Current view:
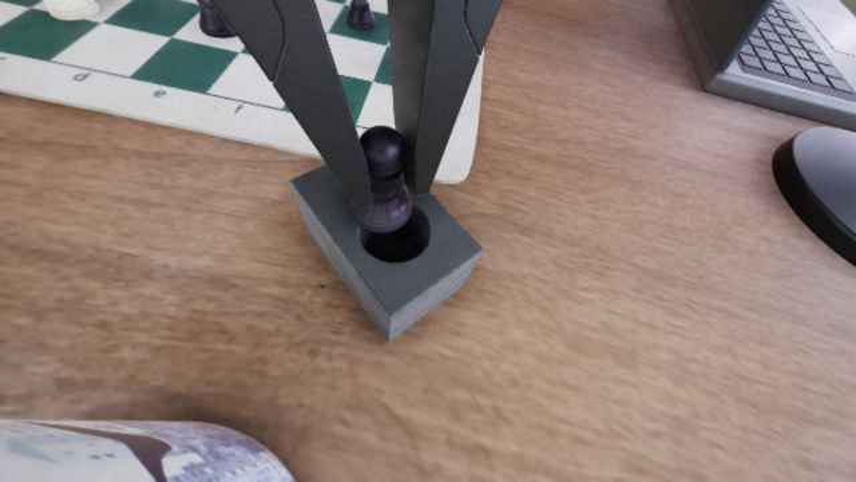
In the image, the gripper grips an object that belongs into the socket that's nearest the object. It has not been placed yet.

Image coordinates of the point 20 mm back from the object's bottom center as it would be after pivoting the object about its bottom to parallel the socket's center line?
(381,162)

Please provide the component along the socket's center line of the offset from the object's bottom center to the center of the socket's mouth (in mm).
0.8

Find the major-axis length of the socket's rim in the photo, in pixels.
74

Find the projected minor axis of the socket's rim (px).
62

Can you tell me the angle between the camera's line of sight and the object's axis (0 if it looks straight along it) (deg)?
32.7

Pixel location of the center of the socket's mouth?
(394,229)

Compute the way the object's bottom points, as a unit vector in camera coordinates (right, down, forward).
[-0.14, 0.44, 0.89]

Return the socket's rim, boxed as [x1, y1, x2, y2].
[357, 200, 431, 262]

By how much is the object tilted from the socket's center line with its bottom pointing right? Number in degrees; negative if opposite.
-0.4

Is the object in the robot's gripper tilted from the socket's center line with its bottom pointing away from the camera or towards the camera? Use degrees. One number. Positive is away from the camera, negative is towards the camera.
3.0

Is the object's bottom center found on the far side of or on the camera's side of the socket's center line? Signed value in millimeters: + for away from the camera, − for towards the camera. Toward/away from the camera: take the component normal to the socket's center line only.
8.4

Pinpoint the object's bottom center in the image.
(381,205)

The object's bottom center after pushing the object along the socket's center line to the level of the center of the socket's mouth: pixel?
(381,207)

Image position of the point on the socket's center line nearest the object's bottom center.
(395,228)
